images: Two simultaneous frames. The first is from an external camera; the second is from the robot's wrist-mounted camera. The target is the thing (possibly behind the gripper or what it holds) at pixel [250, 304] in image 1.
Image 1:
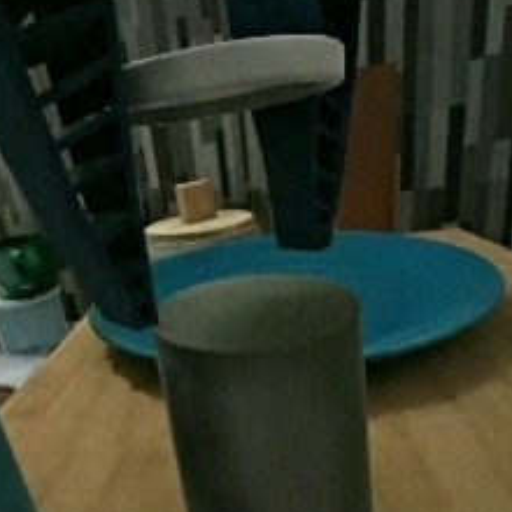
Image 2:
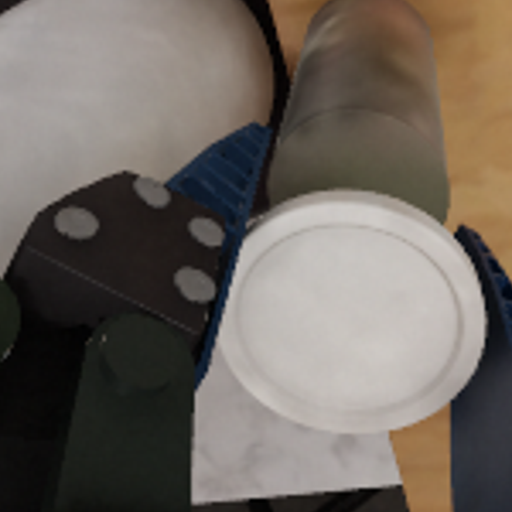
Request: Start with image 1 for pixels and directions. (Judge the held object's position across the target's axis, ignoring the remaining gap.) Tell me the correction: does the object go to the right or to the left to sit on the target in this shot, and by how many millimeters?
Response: To the right, 3.3 millimeters

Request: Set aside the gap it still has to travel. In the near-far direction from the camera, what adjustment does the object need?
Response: Move it nearer the camera.

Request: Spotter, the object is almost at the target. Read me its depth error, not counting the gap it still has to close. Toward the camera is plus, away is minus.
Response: -1.5 mm
